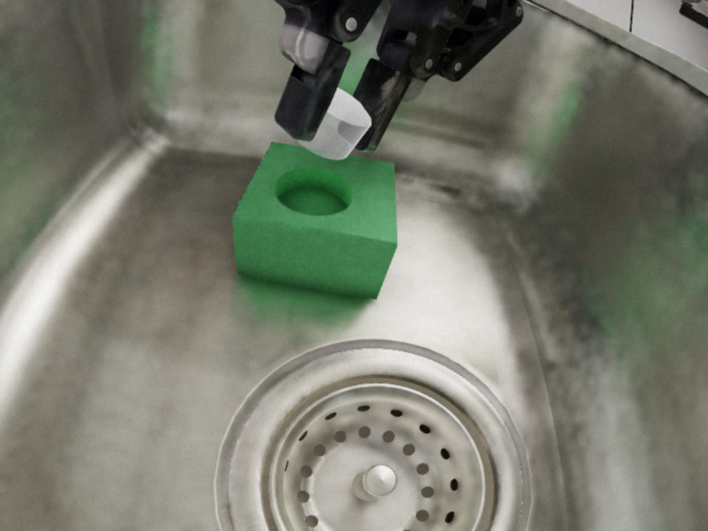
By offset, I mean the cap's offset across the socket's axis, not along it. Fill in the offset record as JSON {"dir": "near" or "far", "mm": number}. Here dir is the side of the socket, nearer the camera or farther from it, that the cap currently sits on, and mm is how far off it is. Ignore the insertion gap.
{"dir": "far", "mm": 13}
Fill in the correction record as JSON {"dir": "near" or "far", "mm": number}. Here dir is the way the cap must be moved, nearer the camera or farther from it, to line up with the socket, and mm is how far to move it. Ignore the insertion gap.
{"dir": "near", "mm": 13}
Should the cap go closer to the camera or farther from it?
Closer
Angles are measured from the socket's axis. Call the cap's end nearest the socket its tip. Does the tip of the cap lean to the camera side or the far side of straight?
It leans to the far side, by 3°.
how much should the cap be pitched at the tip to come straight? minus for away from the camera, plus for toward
+3°
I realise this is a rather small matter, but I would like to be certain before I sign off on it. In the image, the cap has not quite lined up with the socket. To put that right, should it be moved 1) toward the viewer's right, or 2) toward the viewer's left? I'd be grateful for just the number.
1
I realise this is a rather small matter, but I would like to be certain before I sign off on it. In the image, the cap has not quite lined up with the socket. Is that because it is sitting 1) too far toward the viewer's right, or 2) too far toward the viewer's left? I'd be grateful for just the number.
2
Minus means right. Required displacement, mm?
-1 mm
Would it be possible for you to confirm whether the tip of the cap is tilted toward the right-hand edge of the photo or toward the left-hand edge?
It is tilted toward the left-hand edge.
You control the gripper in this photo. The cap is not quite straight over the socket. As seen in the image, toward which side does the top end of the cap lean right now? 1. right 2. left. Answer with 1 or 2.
1
